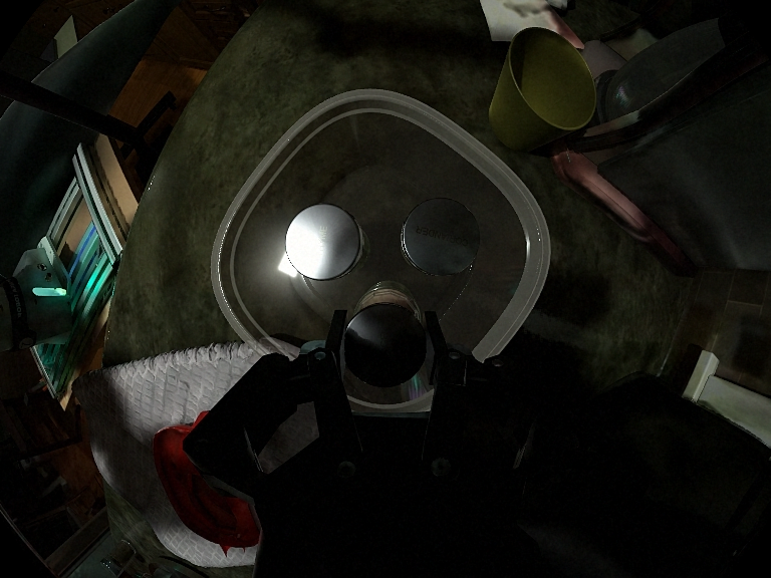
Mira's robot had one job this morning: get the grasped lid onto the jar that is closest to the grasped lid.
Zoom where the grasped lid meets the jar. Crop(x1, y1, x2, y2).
crop(310, 220, 490, 400)
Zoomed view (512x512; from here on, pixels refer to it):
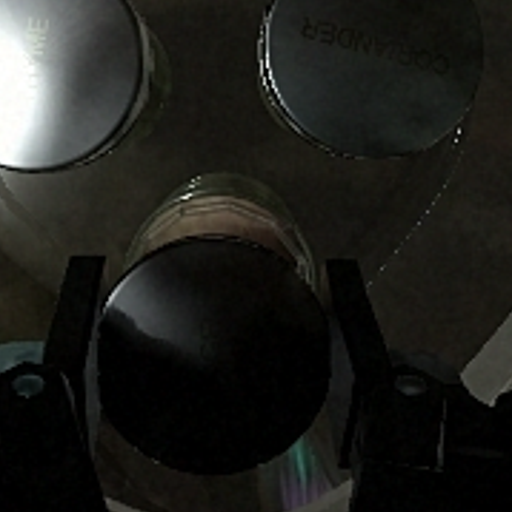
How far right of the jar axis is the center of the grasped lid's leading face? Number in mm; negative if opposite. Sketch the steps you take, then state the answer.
Leading end at (212, 348), jar at (217, 298)
Gap along the axis ≈ 4.4 mm
Pushed straight on, it lands at (213, 343)
Its miss has a component of 4.3 px left
Scale that way ≈ 5.08 px/mm
Offset = 4.3 / 5.08 = 0.8 mm
Final answer: -0.8
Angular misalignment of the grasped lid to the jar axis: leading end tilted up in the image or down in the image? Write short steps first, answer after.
Leading end at (212, 348)
10 mm back along its center line: (211, 356)
If it were straight, that would be at (210, 362)
The difference has a component of 6.3 px up in the image
At about 5.25 px/mm, that's 6.3 / 5.25 = 1.2 mm
Its rear end leans asin(1.2 / 10) = 7° that way, so its leading end points down in the image
Final answer: Down
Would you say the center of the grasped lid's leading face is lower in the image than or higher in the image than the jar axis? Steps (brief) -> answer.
Leading end at (212, 348), jar at (217, 298)
Gap along the axis ≈ 4.4 mm
Pushed straight on, it lands at (213, 343)
Its miss has a component of 44.3 px down in the image
Scale that way ≈ 4.91 px/mm
Offset = 44.3 / 4.91 = 9.0 mm
Final answer: Lower
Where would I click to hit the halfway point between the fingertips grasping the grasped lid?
(209, 297)
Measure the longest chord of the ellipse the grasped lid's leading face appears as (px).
231 px
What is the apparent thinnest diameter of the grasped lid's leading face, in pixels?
224 px
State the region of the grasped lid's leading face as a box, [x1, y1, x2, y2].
[97, 234, 327, 459]
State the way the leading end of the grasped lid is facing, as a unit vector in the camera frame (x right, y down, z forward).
[0.01, 0.04, 1.00]
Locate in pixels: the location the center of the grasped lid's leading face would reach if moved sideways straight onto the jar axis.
(216, 303)
